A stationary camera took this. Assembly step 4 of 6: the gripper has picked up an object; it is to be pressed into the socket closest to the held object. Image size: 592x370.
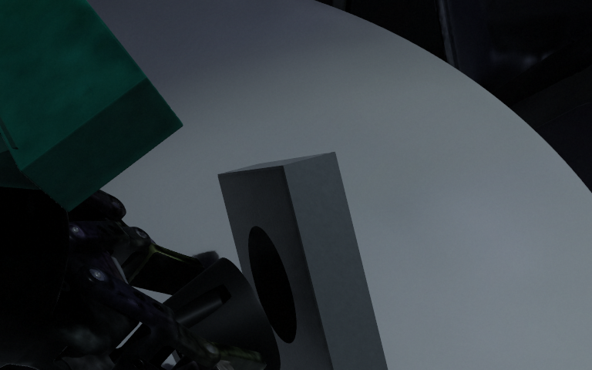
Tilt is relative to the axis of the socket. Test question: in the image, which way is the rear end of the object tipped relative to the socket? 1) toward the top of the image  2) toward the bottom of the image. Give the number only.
2
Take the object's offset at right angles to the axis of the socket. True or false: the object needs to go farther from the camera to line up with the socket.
True
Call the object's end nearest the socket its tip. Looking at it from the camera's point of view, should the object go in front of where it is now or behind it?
behind
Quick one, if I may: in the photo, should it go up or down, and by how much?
Up, 11.4 mm
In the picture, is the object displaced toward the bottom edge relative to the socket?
Yes
